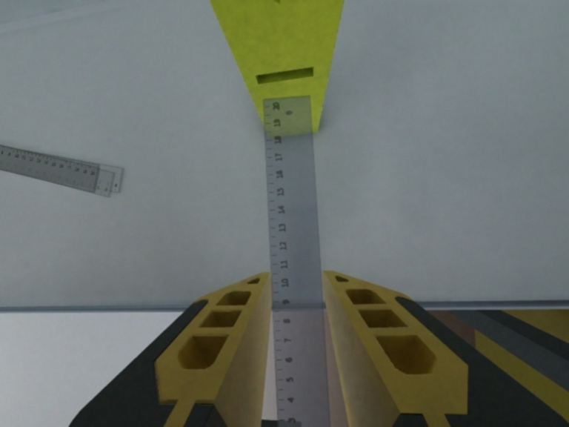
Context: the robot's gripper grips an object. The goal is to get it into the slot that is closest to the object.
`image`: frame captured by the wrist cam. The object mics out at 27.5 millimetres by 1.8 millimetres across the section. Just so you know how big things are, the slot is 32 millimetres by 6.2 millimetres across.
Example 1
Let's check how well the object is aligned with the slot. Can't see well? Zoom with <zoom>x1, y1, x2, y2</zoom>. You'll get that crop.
<zoom>140, 0, 410, 270</zoom>
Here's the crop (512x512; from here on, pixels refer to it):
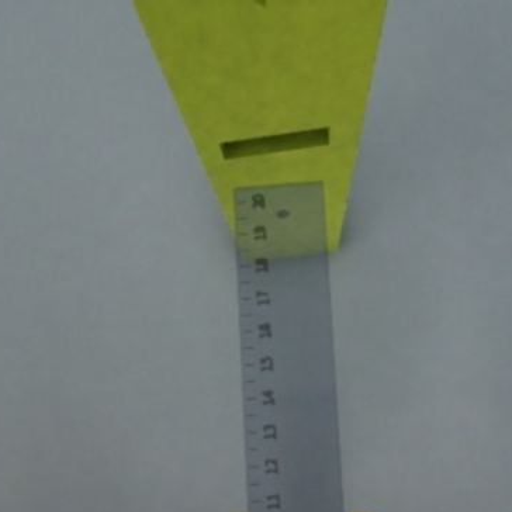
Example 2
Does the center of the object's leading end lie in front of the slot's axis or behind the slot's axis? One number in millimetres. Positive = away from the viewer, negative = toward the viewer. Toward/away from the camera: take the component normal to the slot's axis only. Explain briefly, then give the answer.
Leading end at [278, 186], slot at [274, 144]
Gap along the axis ≈ 9.2 mm
Pushed straight in, it lands at [276, 156]
Its miss has a component of 12.3 px away from the viewer
Scale that way ≈ 2.69 px/mm
Offset = 12.3 / 2.69 = 4.6 mm
Final answer: 4.6
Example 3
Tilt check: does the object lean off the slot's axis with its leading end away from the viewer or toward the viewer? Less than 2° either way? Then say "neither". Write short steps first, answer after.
If it were straight, the object would be seen about 55° from end-on
It's seen about 52° from end-on
Its back end leans 55 - 52 = 3° toward the viewer, so its leading end points away from the viewer
Final answer: away
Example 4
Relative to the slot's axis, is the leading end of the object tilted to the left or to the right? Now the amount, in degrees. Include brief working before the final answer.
Leading end at [278, 186]
50 mm back along its center line: [286, 346]
If it were straight, that would be at [288, 348]
The difference has a component of 1.3 px to the left
At about 3.31 px/mm, that's 1.3 / 3.31 = 0.4 mm
Its back end leans asin(0.4 / 50) = 0° that way
Final answer: 0°
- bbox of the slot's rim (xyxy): [218, 126, 330, 159]
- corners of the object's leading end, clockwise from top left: [233, 187], [323, 180], [322, 184], [234, 191]
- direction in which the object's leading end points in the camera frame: [-0.05, -1.00, 0.06]
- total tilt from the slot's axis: 3°
